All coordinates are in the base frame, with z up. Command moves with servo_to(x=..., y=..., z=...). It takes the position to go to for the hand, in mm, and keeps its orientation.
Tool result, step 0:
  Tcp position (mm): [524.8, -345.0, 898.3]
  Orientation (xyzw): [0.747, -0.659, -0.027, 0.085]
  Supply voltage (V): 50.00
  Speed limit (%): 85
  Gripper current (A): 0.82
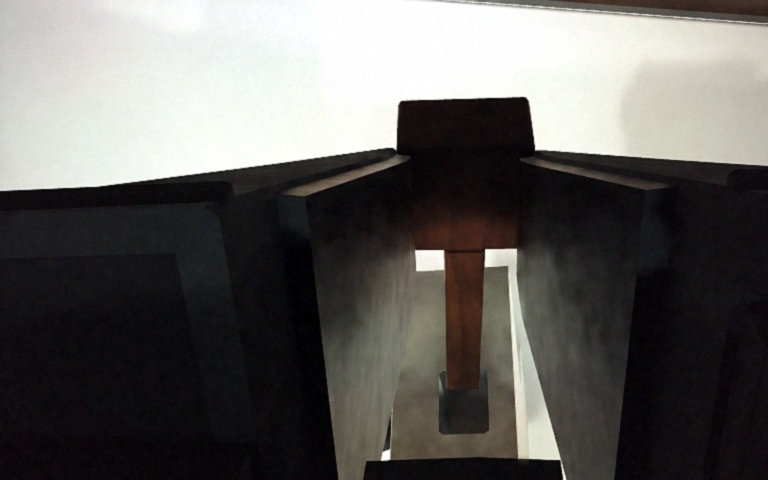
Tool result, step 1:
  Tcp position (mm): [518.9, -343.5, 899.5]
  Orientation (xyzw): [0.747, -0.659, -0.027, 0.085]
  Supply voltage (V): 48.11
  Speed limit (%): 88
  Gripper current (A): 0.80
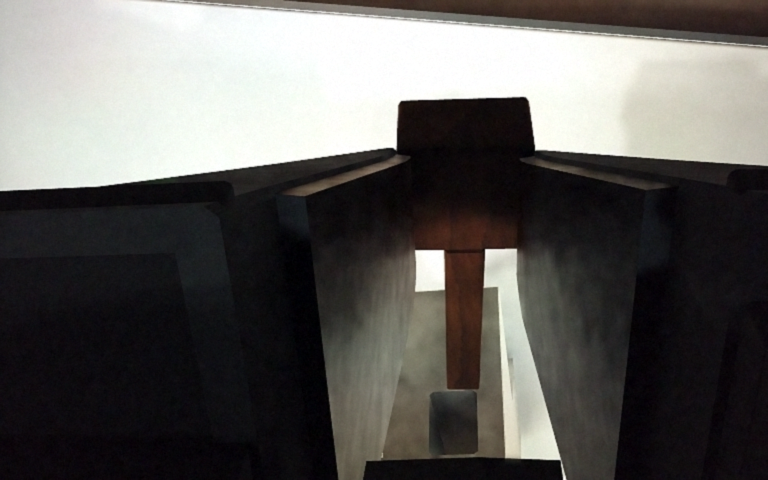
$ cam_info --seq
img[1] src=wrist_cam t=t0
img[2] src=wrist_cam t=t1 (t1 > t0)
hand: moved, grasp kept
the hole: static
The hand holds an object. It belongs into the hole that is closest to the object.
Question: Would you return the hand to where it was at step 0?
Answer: servo_to(x=524.8, y=-345.0, z=898.3)
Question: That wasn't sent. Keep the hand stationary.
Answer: servo_to(x=518.9, y=-343.5, z=899.5)
